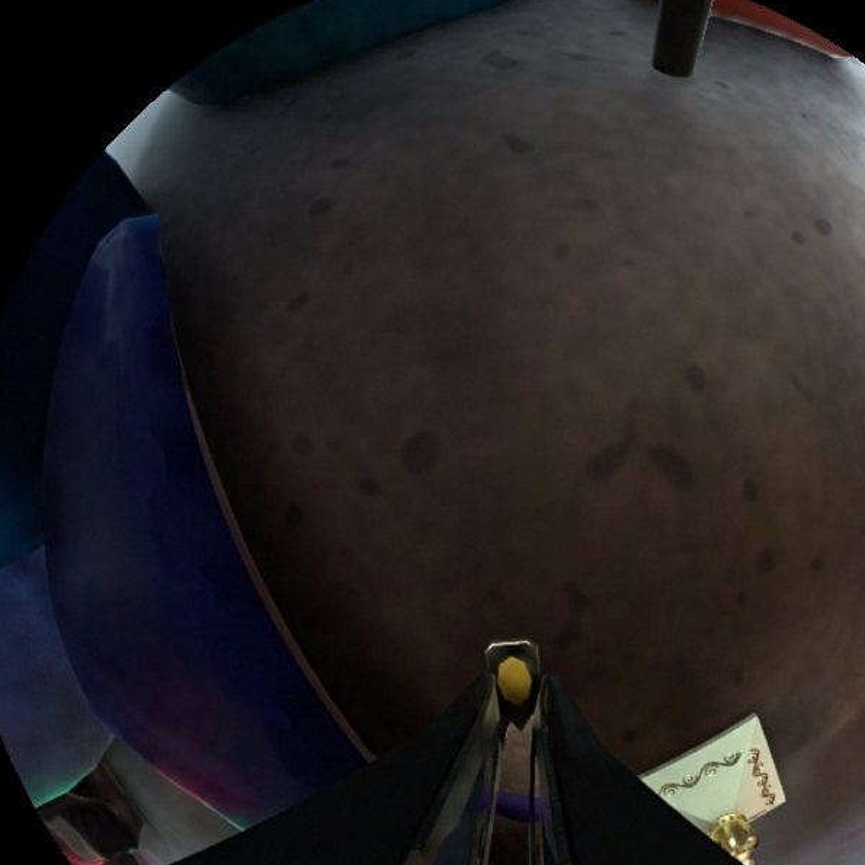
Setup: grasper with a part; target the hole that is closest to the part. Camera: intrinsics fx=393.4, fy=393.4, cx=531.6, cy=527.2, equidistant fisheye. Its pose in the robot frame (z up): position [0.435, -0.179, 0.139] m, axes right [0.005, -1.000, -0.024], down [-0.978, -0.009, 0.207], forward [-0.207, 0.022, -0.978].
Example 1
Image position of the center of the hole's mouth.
(520, 808)

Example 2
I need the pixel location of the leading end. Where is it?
(521, 730)

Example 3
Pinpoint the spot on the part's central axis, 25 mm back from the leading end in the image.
(510, 639)

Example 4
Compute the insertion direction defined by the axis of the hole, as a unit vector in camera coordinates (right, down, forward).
[-0.19, 0.96, 0.21]

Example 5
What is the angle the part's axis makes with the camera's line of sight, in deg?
56°

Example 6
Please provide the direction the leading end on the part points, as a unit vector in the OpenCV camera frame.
[0.09, 0.99, 0.08]

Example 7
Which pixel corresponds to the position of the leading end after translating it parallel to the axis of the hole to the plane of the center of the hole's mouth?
(506, 789)

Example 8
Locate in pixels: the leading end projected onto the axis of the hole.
(538, 749)

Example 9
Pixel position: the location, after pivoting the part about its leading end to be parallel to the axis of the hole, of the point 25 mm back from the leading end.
(541, 647)

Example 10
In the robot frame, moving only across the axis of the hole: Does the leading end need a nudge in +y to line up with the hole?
no

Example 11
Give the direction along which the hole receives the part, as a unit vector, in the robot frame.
[-0.98, 0.19, 0.00]

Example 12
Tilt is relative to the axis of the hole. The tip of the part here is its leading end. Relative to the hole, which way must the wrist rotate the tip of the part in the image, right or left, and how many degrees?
Left, 17 degrees

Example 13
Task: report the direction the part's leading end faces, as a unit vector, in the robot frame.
[-0.99, -0.10, 0.12]

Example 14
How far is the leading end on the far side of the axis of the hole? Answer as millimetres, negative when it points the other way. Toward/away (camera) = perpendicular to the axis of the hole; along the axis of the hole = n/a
5.6

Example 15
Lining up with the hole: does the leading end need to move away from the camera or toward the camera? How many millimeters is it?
toward, 5.6 mm

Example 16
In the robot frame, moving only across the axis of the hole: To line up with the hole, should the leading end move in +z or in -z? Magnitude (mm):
+z, 6.3 mm

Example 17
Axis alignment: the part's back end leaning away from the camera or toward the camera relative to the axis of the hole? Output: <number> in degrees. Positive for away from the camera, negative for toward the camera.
5

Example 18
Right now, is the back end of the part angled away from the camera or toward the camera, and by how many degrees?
Away from the camera, 5 degrees
